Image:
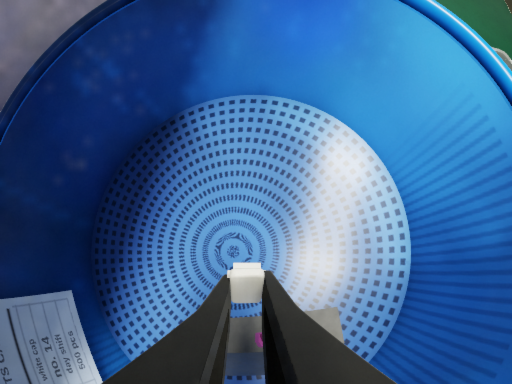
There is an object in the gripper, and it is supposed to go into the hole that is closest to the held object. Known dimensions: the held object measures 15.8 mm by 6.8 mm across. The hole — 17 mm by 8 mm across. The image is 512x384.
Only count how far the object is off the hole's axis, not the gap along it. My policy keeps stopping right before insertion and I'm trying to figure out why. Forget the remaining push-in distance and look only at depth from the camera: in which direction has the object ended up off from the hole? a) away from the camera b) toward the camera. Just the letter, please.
a

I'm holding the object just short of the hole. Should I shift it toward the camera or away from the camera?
I should shift it toward the camera.

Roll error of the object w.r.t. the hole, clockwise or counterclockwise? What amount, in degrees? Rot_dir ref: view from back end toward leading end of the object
4 deg counterclockwise

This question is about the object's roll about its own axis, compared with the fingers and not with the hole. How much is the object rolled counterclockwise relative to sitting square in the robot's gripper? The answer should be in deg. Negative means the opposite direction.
2

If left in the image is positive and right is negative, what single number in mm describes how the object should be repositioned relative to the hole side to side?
-5.9 mm

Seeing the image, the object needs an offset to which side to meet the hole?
The right

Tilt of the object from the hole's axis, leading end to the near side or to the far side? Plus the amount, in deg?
13 deg to the far side

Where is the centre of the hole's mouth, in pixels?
[274, 338]

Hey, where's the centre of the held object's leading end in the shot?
[245, 297]

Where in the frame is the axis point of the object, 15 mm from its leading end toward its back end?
[246, 280]

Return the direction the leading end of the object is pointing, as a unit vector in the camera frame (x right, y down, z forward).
[-0.05, 0.78, 0.62]

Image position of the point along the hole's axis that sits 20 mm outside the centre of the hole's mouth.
[267, 320]

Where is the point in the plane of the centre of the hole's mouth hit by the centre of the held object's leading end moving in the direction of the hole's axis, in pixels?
[260, 333]
